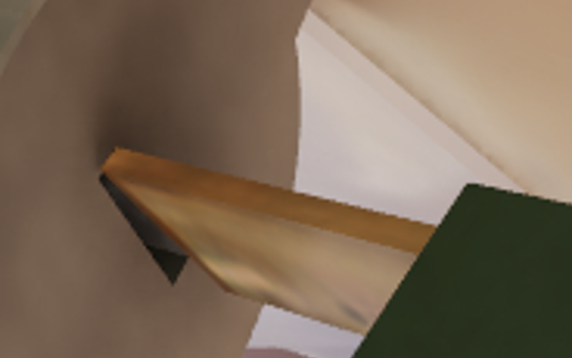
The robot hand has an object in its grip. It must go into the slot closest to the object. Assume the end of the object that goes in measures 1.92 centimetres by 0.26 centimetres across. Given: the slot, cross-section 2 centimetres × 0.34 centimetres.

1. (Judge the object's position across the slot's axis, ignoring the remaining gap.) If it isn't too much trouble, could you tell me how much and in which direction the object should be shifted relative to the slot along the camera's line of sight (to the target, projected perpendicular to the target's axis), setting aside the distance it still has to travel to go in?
4 mm away from the camera
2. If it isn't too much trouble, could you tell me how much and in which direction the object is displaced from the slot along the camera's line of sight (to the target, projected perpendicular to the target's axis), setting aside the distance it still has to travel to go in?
4 mm toward the camera
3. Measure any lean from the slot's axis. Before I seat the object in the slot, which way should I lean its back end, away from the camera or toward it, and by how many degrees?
Away from the camera, by 19 degrees.
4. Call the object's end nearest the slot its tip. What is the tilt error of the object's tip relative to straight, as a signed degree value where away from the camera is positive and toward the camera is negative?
+19°
